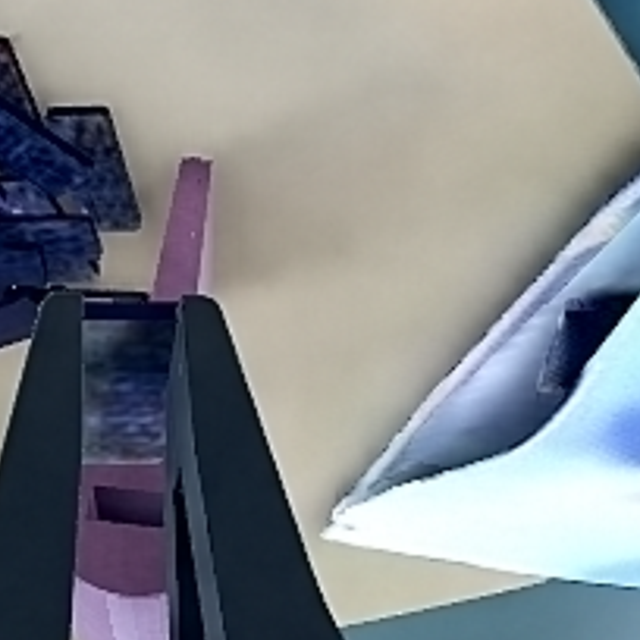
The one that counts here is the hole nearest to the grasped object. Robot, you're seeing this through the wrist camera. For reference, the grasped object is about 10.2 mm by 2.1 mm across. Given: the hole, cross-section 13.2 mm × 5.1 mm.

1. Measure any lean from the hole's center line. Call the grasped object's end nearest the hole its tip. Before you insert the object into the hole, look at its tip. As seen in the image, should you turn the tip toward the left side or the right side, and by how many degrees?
The right side, 6 degrees

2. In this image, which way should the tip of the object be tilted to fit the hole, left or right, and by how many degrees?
Right, 6 degrees

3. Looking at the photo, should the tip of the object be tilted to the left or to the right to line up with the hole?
To the right.

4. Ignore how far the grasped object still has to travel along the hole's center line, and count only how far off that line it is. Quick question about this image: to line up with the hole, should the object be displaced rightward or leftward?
It should be displaced rightward.

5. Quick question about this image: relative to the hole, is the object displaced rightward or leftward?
It's displaced leftward.

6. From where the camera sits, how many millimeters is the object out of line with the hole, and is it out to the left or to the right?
1.9 mm, to the left

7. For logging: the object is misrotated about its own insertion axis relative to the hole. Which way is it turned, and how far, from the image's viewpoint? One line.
counterclockwise 12 degrees

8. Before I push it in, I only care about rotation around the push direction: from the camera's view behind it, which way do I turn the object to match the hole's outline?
Clockwise

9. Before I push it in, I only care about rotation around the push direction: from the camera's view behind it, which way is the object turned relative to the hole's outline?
Counterclockwise

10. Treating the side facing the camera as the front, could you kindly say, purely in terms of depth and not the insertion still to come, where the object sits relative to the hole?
In front of it

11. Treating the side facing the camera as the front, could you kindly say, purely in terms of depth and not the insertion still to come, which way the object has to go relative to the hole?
Toward the back
